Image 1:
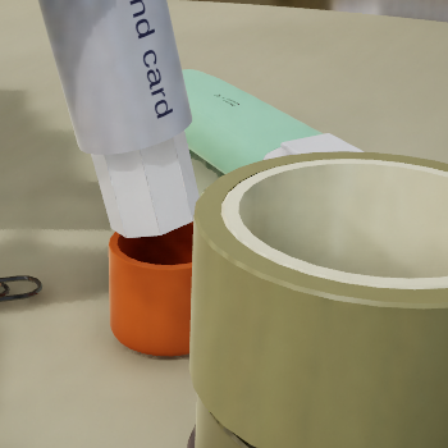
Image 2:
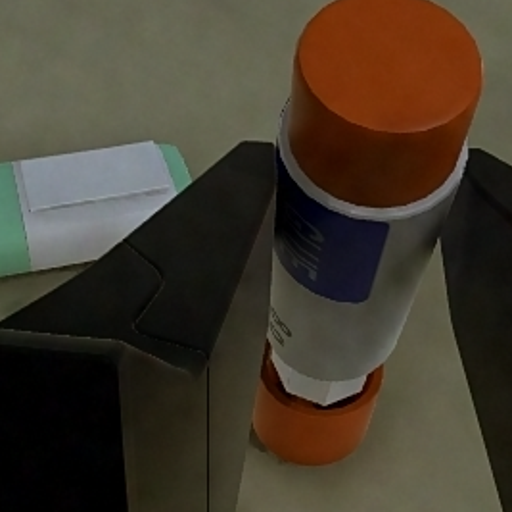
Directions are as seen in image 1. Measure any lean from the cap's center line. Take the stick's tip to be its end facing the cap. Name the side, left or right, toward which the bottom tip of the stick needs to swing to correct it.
left
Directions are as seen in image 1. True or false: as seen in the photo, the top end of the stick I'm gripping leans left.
True
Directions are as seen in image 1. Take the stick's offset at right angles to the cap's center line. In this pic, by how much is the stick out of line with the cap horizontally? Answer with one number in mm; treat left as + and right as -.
+1.9 mm
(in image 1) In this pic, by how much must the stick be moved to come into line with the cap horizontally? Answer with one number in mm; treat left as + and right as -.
-1.9 mm
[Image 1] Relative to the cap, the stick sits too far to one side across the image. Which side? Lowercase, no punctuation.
left
